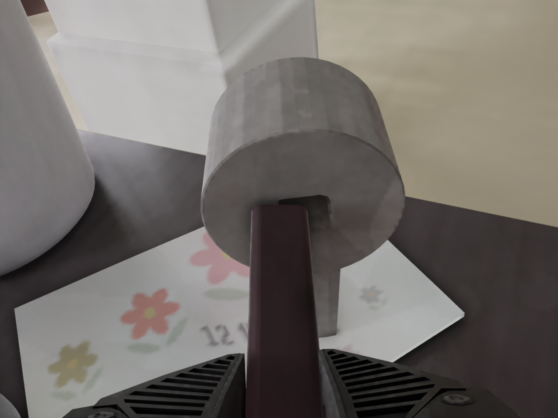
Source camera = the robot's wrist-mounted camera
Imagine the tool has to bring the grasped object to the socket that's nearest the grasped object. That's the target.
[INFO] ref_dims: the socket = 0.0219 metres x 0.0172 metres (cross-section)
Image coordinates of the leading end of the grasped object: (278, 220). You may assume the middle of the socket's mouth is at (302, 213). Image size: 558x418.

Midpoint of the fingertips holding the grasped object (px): (283, 403)
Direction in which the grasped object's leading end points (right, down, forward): [-0.02, -0.69, 0.72]
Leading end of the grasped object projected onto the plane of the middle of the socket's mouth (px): (278, 215)
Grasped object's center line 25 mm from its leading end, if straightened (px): (281, 272)
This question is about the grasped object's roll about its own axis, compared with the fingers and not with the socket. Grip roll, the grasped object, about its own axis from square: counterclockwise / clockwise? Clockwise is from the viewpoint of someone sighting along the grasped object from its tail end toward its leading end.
Clockwise
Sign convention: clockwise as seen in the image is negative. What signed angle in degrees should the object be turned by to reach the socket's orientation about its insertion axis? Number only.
11
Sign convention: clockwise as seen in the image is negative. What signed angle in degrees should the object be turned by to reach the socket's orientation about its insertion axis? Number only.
11
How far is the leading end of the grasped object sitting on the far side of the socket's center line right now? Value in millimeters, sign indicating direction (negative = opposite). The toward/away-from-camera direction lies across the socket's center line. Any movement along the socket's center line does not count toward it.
0.1
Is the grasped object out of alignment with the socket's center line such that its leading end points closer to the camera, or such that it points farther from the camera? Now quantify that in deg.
1 degree farther
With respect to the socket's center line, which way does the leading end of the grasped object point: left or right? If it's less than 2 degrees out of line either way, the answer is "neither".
neither
